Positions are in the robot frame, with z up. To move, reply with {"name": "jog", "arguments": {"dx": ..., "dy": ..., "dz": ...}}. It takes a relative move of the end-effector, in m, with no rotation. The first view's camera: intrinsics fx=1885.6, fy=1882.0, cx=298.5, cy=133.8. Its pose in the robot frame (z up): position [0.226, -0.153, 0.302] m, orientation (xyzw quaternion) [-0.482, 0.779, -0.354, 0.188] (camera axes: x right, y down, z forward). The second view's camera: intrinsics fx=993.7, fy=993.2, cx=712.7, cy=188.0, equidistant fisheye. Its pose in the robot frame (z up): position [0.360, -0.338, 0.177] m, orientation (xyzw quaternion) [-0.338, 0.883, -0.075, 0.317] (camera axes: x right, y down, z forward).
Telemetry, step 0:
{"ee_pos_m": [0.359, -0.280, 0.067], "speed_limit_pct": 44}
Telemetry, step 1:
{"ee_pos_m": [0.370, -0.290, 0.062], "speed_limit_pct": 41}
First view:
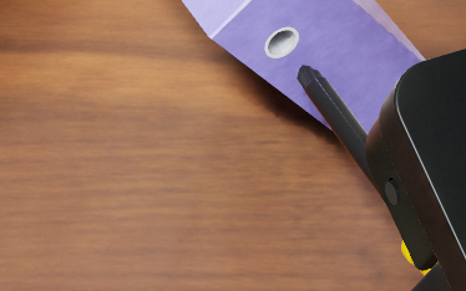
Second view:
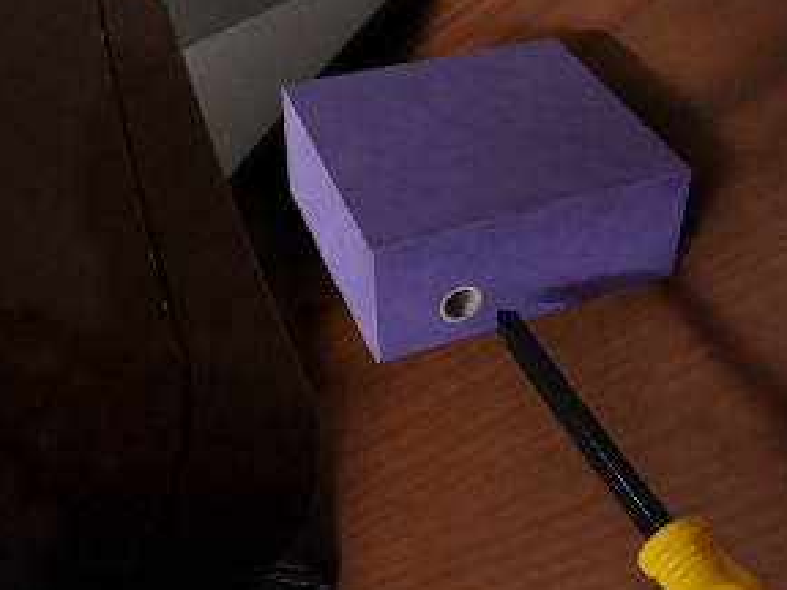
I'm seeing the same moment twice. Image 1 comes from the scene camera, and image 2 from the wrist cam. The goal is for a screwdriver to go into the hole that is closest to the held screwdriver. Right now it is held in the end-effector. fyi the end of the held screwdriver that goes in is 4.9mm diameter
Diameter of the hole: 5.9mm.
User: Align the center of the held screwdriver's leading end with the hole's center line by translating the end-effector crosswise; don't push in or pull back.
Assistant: {"name": "jog", "arguments": {"dx": 0.000, "dy": 0.003, "dz": 0.004}}
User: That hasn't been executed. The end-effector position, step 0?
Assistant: [0.359, -0.280, 0.067]
